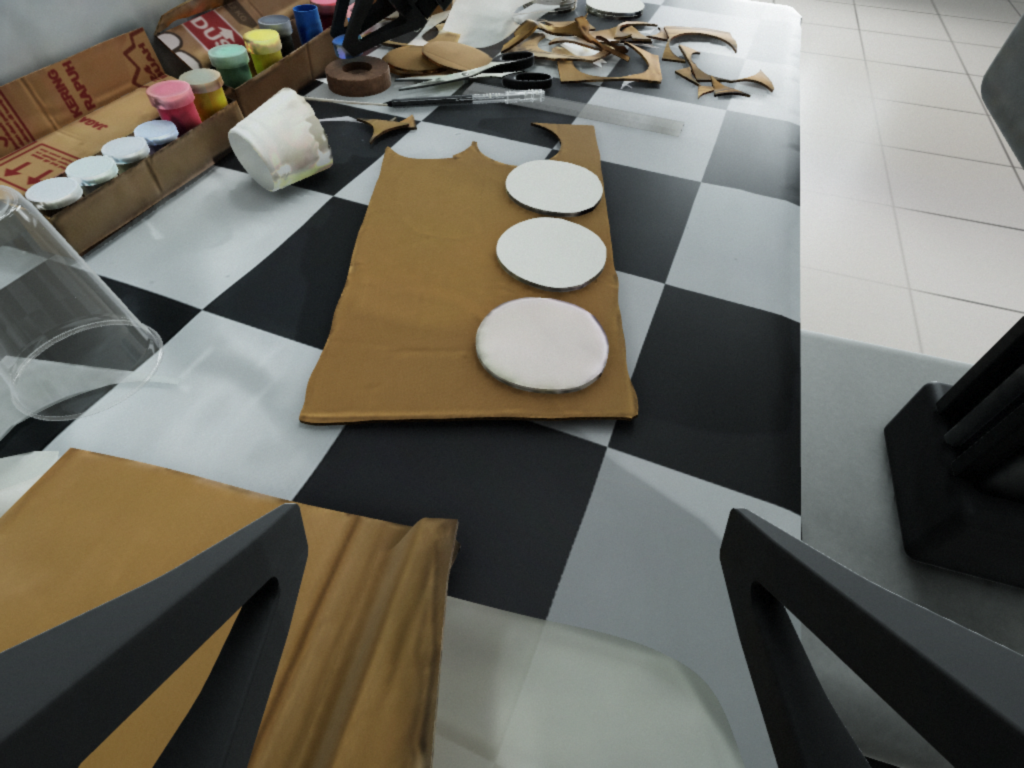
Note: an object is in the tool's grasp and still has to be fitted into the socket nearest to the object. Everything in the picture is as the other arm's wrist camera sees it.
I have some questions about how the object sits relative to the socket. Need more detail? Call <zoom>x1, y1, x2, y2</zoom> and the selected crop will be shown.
<zoom>300, 0, 400, 100</zoom>
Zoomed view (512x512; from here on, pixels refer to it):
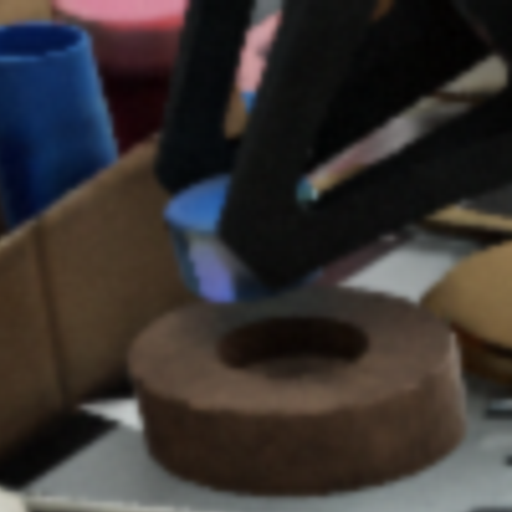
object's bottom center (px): (258, 268)
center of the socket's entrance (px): (292, 346)
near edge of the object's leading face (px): (263, 299)
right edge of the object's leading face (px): (331, 255)
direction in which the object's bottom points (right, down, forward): [0.07, 0.60, 0.80]
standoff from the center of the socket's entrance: 8.1 mm
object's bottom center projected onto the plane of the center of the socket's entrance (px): (266, 314)

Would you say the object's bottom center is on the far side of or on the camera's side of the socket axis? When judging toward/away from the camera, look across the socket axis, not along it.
far side

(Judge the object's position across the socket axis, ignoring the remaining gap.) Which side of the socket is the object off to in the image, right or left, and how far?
Left, 3.7 mm

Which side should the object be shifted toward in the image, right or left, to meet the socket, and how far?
Right, 3.7 mm

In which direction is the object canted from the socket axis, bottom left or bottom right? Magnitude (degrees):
6° right

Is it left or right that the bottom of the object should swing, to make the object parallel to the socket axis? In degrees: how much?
6° left
